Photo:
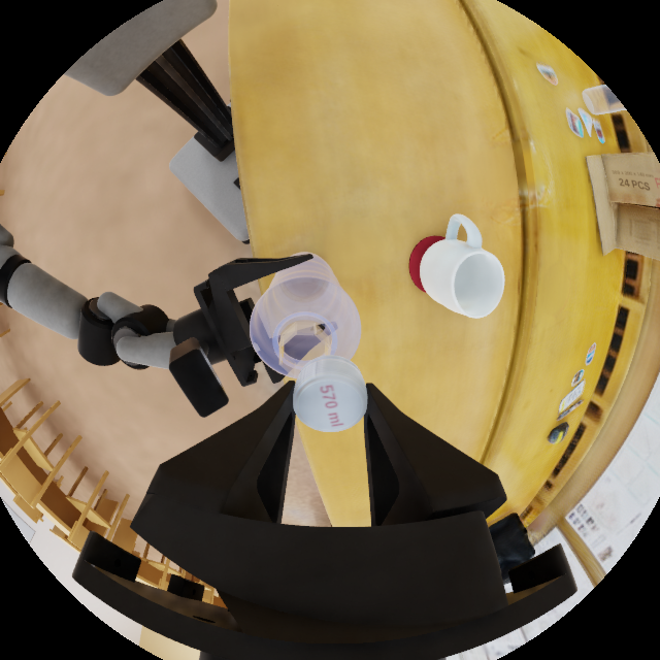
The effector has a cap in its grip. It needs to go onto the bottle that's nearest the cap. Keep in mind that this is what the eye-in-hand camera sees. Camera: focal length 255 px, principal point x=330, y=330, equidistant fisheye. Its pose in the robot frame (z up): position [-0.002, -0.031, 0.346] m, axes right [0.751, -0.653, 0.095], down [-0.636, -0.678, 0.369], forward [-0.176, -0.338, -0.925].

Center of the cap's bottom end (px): x=330, y=383
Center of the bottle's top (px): x=304, y=356
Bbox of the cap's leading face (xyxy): [297, 354, 363, 408]
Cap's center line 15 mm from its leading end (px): x=330, y=402
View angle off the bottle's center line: 28°
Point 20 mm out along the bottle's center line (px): x=305, y=377
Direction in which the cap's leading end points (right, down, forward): [0.01, -0.37, 0.93]
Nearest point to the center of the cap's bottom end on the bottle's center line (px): x=304, y=366
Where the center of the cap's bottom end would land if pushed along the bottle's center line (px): x=328, y=372

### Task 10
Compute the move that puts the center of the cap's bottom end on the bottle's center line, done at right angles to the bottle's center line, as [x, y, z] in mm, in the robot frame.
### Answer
[-2.3, 15.5, 0.0]

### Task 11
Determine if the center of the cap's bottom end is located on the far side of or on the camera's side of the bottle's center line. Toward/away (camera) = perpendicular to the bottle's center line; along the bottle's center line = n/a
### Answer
Far side

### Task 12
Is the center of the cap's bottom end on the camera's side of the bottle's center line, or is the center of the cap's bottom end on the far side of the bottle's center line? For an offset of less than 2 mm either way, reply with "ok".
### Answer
Far side

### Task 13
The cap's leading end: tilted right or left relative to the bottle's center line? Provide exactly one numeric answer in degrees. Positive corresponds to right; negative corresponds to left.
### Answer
+6

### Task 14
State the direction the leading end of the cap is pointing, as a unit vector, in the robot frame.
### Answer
[0.08, -0.07, -0.99]

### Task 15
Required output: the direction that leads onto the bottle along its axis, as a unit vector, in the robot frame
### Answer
[0.00, 0.00, -1.00]

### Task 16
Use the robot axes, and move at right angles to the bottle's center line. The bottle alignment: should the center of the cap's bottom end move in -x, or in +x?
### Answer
-x

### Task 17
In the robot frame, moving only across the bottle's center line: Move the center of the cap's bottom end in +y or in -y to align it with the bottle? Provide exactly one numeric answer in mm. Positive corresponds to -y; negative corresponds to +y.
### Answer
-15.5
